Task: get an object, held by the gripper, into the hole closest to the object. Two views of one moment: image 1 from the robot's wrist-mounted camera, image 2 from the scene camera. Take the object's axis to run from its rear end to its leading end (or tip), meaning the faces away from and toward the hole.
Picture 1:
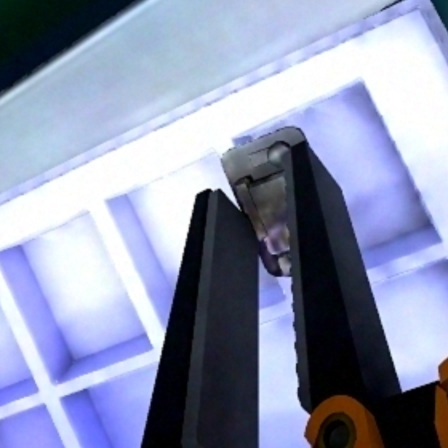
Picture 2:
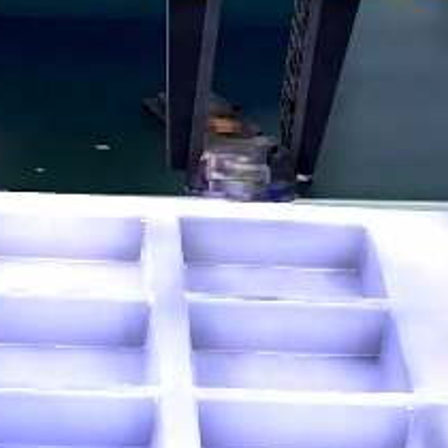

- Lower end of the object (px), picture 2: [242, 172]
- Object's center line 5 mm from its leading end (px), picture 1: [281, 207]
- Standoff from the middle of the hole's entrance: 18.6 mm
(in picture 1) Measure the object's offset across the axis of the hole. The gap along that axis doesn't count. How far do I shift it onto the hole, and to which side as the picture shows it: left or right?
11.0 mm to the right
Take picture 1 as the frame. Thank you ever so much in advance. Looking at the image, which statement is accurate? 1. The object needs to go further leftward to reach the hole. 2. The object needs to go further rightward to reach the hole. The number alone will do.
2
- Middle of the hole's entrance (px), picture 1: [332, 187]
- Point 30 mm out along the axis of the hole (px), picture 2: [286, 135]
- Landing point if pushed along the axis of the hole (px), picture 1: [298, 184]
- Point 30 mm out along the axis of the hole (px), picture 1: [315, 219]
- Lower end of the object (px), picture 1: [284, 201]
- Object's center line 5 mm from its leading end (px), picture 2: [243, 152]
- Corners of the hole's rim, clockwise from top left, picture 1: [230, 138], [361, 75], [443, 241], [305, 292]
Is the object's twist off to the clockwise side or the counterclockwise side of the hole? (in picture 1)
clockwise
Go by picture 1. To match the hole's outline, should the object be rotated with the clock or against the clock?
against
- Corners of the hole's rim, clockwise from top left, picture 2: [177, 214], [368, 221], [388, 297], [184, 290]
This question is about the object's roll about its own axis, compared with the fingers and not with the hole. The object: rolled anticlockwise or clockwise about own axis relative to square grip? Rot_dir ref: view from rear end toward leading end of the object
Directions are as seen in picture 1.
Clockwise
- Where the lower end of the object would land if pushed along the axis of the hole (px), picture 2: [238, 246]
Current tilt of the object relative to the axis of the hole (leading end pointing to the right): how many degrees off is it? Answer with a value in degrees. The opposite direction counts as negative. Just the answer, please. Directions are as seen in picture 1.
-1
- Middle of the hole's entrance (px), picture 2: [279, 255]
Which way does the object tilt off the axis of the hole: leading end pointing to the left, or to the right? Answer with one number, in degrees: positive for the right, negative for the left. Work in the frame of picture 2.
-1
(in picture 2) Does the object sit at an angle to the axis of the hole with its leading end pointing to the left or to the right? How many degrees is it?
1 degree left
